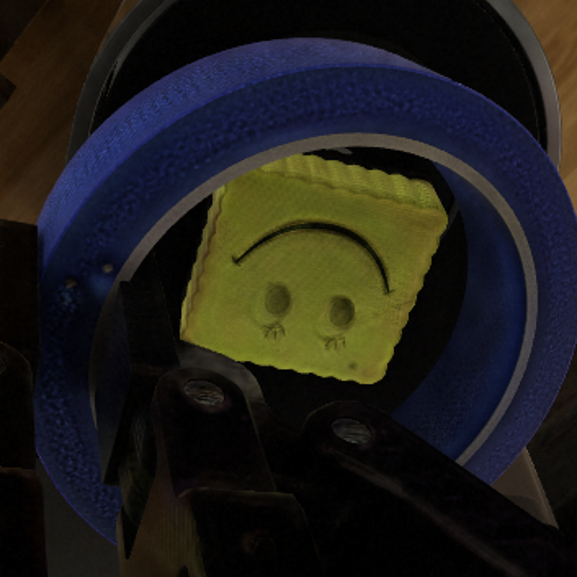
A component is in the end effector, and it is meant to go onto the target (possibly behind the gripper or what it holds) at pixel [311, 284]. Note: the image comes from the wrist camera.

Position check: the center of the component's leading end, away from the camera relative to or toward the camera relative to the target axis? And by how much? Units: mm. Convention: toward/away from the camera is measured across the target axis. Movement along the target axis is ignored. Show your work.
Leading end at (289, 303), target at (311, 284)
Gap along the axis ≈ 24.5 mm
Pushed straight on, it lands at (281, 242)
Its miss has a component of 46.6 px toward the camera
Scale that way ≈ 3.87 px/mm
Offset = 46.6 / 3.87 = 12.0 mm
=> toward, 12.0 mm
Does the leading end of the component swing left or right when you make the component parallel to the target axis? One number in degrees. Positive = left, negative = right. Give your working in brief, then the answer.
Leading end at (289, 303)
20 mm back along its center line: (322, 353)
If it were straight, that would be at (298, 364)
The difference has a component of 25.4 px right
At about 5.77 px/mm, that's 25.4 / 5.77 = 4.4 mm
Its rear end leans asin(4.4 / 20) = 13° that way, so its leading end points left
=> -13
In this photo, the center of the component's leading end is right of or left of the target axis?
left
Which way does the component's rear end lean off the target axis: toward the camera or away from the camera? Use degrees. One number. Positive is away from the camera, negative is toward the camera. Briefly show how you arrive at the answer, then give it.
Leading end at (289, 303)
20 mm back along its center line: (322, 353)
If it were straight, that would be at (298, 364)
The difference has a component of 5.7 px toward the camera
At about 4.55 px/mm, that's 5.7 / 4.55 = 1.3 mm
Its rear end leans asin(1.3 / 20) = 4° that way, so its leading end points away from the camera
=> -4
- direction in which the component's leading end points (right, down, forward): [-0.17, -0.26, 0.95]
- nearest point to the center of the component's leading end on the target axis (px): (322, 348)
